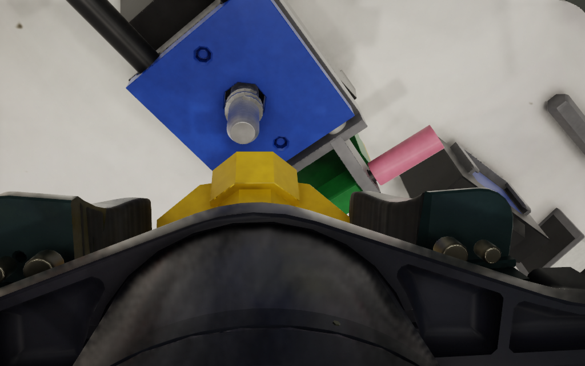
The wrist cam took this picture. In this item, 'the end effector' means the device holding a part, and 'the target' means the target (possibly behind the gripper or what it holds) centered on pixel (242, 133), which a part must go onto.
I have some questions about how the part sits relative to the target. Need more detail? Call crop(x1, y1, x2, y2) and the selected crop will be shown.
crop(210, 100, 360, 250)
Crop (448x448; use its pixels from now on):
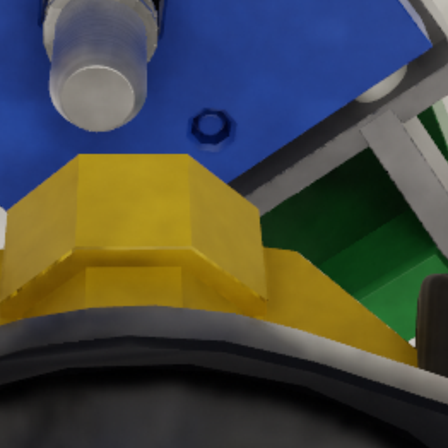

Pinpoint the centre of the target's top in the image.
x=97, y=99

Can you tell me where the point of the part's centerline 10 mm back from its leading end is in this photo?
x=134, y=295

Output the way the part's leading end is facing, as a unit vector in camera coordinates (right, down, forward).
[-0.06, -0.71, 0.71]

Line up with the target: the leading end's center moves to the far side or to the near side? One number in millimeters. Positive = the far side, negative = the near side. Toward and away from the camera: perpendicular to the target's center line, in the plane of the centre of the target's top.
-2.4

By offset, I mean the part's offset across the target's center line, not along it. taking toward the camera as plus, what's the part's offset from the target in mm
-2.4 mm

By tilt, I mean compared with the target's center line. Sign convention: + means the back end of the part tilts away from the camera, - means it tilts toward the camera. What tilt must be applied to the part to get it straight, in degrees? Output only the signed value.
-10

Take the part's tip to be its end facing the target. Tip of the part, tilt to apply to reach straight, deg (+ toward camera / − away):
-10°

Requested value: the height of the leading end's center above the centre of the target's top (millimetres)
37.0 mm

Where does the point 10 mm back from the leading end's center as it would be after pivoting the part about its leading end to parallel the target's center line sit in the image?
x=134, y=285

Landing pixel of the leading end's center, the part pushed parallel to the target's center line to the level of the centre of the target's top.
x=134, y=113

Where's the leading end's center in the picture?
x=134, y=243

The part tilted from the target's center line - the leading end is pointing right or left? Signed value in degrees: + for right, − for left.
0
